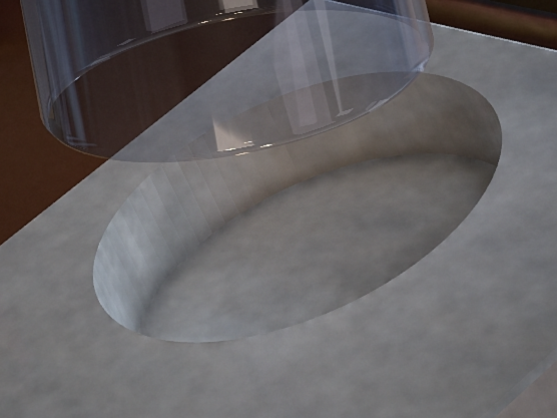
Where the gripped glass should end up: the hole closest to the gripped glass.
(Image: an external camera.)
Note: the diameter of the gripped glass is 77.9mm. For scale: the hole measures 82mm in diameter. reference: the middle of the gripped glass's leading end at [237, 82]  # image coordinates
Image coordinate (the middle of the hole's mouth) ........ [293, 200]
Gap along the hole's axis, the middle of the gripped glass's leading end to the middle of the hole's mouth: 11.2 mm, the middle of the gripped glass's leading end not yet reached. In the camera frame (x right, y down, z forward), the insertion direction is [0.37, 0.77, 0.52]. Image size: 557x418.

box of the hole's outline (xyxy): [93, 71, 502, 342]
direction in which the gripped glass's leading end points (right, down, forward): [0.18, 0.89, 0.42]
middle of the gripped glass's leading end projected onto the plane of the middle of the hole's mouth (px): [259, 128]
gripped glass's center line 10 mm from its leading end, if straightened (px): [218, 40]
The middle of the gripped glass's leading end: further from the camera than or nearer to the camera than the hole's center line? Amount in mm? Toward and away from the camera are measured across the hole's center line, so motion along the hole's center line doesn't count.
further, 31.8 mm
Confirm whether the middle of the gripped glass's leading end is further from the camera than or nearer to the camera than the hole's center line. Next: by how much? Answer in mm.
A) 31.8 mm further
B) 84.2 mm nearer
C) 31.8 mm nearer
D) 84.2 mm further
A
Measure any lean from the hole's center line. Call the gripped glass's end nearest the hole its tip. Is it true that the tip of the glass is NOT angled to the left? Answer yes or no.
no
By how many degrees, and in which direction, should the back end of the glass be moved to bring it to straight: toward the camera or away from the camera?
6°, toward the camera
